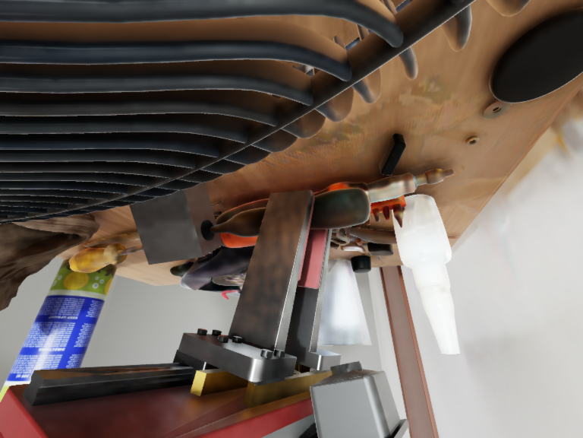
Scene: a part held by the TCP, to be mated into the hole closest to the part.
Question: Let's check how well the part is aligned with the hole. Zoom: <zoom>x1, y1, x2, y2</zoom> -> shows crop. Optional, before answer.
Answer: <zoom>170, 180, 270, 280</zoom>
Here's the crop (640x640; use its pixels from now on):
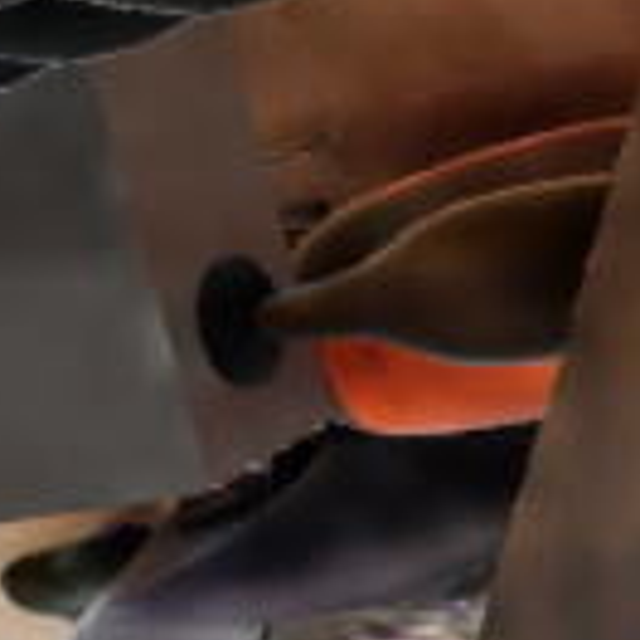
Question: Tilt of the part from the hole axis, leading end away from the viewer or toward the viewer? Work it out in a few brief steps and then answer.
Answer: If it were straight, the part would be seen about 54° from end-on
It's seen about 44° from end-on
Its rear end leans 54 - 44 = 10° toward the viewer, so its leading end points away from the viewer
Answer: Away
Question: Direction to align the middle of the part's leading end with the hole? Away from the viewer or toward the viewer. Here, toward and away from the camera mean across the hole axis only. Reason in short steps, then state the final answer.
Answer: Leading end at (267, 319), hole at (242, 321)
Gap along the axis ≈ 0.2 mm
Pushed straight in, it lands at (265, 319)
Its miss has a component of 22.9 px away from the viewer
Scale that way ≈ 5.94 px/mm
Offset = 22.9 / 5.94 = 3.9 mm
Answer: Toward
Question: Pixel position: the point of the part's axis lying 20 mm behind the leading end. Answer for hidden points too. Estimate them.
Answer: (410, 295)
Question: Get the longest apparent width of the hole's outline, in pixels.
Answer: 139 px
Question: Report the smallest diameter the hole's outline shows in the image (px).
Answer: 87 px
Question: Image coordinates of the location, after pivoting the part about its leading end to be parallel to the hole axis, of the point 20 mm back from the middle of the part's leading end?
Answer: (431, 288)
